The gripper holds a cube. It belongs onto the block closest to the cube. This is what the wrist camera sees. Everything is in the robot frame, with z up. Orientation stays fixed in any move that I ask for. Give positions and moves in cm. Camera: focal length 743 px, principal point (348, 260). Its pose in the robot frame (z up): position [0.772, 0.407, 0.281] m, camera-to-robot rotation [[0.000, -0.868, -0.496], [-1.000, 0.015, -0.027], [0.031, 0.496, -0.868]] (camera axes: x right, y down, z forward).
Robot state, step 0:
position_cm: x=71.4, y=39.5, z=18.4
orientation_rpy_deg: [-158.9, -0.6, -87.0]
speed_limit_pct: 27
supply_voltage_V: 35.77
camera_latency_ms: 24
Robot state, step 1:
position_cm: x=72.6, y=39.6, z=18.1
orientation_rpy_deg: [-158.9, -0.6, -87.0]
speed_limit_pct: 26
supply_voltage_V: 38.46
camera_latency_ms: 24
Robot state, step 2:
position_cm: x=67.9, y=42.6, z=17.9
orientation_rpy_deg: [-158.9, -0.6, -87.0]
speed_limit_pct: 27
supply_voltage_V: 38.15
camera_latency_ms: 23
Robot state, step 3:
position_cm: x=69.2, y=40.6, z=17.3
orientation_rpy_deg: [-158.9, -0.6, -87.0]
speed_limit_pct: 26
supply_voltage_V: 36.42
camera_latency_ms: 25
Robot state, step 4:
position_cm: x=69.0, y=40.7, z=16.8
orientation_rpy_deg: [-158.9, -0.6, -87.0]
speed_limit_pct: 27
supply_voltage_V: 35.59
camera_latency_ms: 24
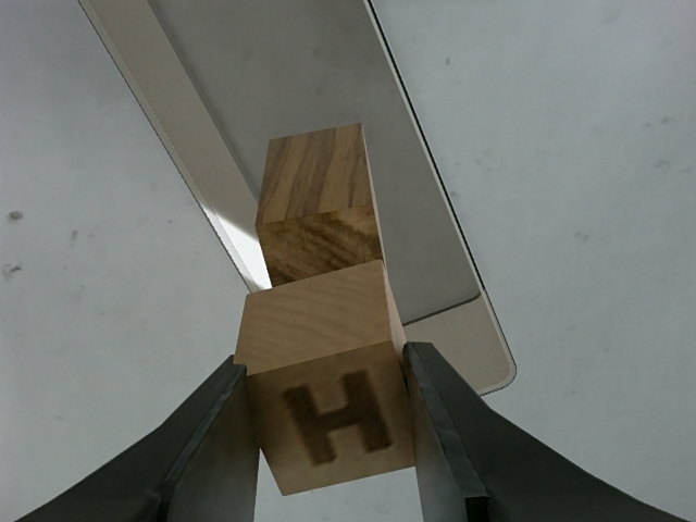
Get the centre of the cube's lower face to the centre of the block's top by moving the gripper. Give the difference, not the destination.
x=0.0, y=0.2, z=-2.8

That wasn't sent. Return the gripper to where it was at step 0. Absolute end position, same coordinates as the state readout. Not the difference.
x=71.4, y=39.5, z=18.4
